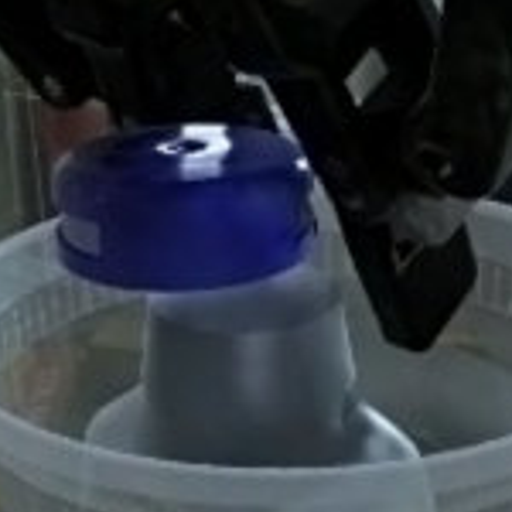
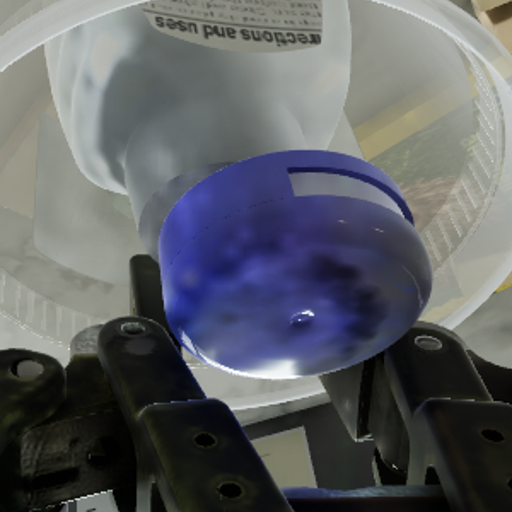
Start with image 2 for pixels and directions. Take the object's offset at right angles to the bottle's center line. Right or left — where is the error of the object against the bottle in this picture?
Right

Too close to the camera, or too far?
Too close.

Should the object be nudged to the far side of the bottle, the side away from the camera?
Yes

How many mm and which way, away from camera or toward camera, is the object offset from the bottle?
3 mm toward the camera.
